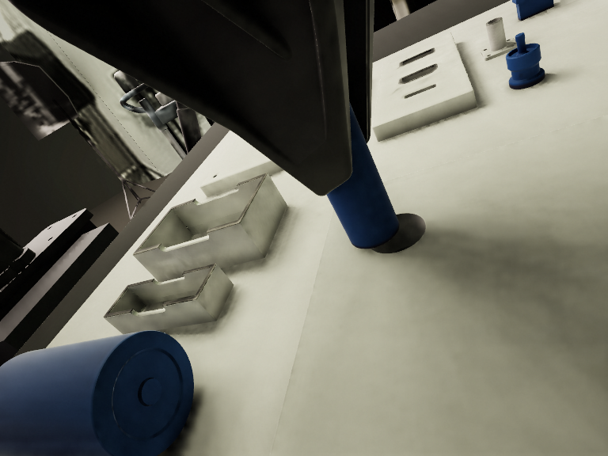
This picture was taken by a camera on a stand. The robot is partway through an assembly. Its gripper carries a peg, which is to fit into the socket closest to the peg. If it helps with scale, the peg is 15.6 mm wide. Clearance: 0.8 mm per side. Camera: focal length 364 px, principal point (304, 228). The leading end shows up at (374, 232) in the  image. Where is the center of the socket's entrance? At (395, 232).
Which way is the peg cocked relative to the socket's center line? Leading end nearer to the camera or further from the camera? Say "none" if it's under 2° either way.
none
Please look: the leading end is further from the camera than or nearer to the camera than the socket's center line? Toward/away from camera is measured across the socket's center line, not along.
further
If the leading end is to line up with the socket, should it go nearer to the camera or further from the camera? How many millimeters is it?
nearer, 4 mm
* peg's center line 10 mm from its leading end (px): (362, 206)
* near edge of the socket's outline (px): (404, 249)
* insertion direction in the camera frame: [0.45, 0.74, 0.50]
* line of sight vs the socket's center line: 53°
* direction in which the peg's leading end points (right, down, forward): [0.44, 0.75, 0.49]
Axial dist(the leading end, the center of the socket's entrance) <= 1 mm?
yes
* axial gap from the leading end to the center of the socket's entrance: 0 mm
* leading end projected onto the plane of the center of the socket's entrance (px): (375, 233)
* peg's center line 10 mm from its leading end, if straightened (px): (362, 207)
